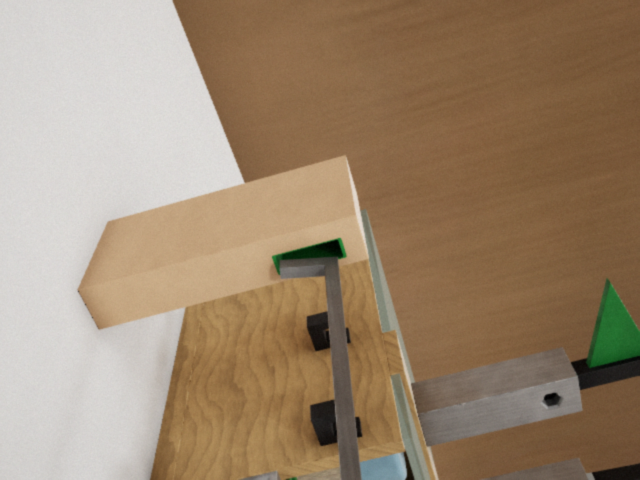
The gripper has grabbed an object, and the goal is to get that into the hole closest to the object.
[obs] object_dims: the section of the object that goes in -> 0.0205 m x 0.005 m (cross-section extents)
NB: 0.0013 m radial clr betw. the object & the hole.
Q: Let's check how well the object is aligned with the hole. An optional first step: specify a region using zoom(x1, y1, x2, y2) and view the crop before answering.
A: zoom(220, 240, 430, 450)
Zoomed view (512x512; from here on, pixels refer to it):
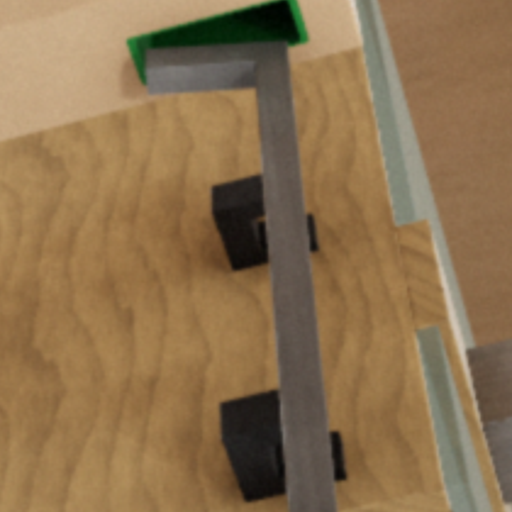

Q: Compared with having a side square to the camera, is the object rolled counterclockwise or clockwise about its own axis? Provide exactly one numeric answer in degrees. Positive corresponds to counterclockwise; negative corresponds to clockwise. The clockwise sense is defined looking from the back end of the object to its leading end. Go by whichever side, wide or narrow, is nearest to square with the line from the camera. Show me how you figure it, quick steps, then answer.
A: Across its leading end, its midline runs from [146, 62] to [287, 53]
Square to the camera, that would run from [146, 61] to [287, 54]
So it's rolled about 1° counterclockwise
Answer: 1

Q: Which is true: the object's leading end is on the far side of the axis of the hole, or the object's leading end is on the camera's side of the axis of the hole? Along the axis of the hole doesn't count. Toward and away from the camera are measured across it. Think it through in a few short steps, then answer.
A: Leading end at [217, 57], hole at [217, 40]
Gap along the axis ≈ 1.6 mm
Pushed straight in, it lands at [217, 52]
Its miss has a component of 11.7 px away from the camera
Scale that way ≈ 5.89 px/mm
Offset = 11.7 / 5.89 = 2.0 mm
Answer: Far side

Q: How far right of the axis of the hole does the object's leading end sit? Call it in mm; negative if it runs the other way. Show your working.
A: Leading end at [217, 57], hole at [217, 40]
Gap along the axis ≈ 1.6 mm
Pushed straight in, it lands at [217, 52]
Its miss has a component of 1.5 px left
Scale that way ≈ 6.88 px/mm
Offset = 1.5 / 6.88 = 0.2 mm
Answer: -0.2

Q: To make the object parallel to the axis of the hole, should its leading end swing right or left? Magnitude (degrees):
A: 0 degrees

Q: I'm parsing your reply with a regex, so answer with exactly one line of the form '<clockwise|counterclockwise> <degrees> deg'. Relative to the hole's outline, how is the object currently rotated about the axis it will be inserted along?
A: clockwise 13 deg

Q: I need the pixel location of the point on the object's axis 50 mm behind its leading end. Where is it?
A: [228, 292]

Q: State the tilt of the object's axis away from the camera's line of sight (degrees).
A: 35 degrees

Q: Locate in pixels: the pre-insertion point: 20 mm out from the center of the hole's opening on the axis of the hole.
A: [221, 116]

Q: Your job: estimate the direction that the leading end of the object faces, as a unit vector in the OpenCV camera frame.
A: [-0.04, -0.54, 0.84]

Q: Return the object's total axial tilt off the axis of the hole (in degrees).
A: 3 degrees
